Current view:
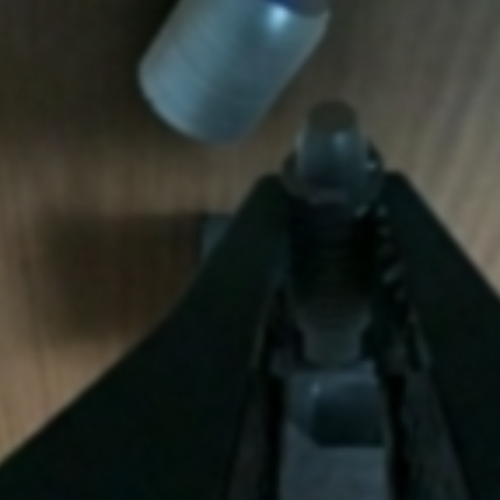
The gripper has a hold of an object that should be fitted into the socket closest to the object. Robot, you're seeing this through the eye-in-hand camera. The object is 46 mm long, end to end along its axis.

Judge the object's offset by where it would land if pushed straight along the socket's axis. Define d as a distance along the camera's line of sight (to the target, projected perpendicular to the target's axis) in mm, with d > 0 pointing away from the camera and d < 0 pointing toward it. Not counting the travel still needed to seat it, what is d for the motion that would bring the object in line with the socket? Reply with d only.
1.3

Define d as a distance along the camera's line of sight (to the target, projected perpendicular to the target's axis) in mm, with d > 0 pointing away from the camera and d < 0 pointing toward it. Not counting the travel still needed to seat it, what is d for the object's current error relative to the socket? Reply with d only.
-1.3

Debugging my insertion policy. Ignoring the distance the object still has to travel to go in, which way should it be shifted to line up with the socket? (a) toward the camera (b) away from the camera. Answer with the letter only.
b

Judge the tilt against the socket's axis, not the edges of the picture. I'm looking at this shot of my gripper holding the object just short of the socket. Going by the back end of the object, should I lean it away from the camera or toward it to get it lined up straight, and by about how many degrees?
Away from the camera, 9°

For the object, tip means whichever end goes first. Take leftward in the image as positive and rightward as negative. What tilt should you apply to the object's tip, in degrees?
4°

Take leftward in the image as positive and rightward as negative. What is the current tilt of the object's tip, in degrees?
-4°

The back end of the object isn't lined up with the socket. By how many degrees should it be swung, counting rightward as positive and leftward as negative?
+4°

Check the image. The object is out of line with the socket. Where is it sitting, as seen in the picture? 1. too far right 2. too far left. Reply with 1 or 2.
2

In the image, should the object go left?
No
